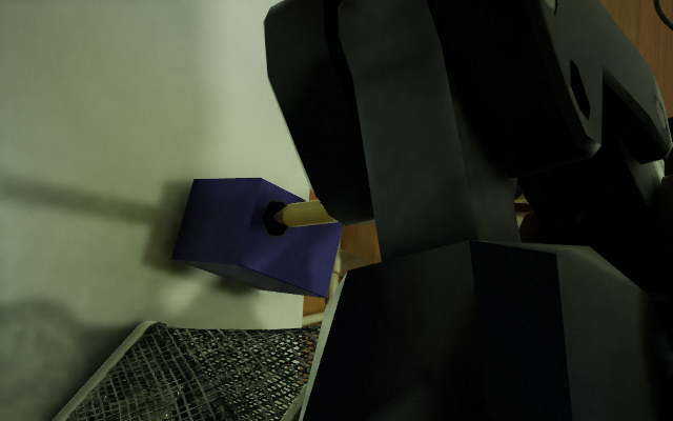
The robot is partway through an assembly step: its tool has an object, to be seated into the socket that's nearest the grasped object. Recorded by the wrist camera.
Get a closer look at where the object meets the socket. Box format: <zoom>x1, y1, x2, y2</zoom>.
<zoom>220, 150, 360, 290</zoom>
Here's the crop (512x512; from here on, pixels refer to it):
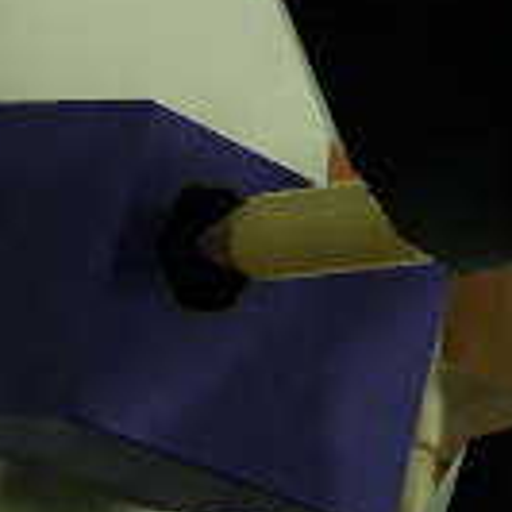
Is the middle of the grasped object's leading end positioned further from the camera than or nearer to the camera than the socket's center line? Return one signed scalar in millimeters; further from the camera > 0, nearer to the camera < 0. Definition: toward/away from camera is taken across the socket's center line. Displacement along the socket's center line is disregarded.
-2.9
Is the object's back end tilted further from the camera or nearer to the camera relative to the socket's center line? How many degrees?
8° nearer
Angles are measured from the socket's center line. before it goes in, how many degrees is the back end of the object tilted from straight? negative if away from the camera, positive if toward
+8°
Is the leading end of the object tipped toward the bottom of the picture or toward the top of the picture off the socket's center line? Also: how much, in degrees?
5° down
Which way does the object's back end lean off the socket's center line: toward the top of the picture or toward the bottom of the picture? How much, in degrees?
5° up
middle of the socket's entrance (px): (208, 248)
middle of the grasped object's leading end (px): (192, 247)
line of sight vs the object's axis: 36°
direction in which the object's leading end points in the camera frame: [-0.65, 0.08, 0.75]
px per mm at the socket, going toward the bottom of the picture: 10.5
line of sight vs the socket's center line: 44°
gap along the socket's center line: 0.9 mm
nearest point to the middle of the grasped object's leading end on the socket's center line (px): (215, 249)
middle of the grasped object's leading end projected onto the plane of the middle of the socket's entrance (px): (186, 247)
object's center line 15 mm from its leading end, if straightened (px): (306, 251)
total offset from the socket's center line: 2.9 mm
